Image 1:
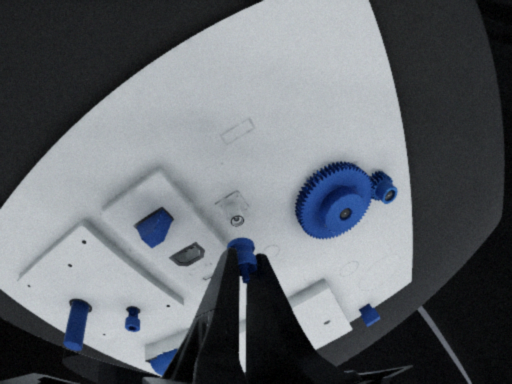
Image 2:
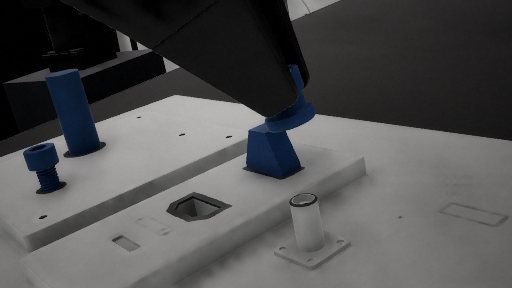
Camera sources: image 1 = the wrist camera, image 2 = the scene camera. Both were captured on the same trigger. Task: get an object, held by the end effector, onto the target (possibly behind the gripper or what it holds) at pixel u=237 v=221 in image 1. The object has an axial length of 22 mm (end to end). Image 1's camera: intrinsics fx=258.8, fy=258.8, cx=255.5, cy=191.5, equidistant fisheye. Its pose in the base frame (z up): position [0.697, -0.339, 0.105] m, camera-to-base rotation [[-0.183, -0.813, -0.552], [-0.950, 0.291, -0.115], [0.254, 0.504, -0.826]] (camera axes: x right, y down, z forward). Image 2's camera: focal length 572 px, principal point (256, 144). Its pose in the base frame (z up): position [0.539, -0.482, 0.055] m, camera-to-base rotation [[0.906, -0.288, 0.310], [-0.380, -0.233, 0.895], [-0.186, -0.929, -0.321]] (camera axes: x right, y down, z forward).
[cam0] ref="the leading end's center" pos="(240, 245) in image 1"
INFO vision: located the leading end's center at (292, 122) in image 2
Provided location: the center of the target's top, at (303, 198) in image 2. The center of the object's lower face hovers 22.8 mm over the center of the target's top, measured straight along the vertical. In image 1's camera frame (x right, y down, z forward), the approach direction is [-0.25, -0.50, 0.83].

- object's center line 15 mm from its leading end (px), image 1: (244, 269)
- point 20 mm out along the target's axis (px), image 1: (244, 243)
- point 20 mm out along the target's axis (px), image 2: (291, 135)
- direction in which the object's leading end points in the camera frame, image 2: [0.35, 0.90, 0.26]
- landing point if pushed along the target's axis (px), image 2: (304, 194)
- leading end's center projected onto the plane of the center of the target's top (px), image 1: (232, 220)
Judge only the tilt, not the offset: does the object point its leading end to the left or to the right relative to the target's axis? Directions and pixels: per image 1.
right
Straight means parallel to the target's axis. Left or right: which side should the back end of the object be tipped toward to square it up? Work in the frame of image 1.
Right
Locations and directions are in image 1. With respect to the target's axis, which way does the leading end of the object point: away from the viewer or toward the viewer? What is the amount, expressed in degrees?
8 degrees toward
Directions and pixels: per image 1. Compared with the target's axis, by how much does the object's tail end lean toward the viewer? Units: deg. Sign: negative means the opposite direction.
-8
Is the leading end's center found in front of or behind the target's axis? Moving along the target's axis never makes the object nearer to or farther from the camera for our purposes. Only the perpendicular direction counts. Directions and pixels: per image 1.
in front
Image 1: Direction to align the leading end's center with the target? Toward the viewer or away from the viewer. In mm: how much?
2.0 mm away
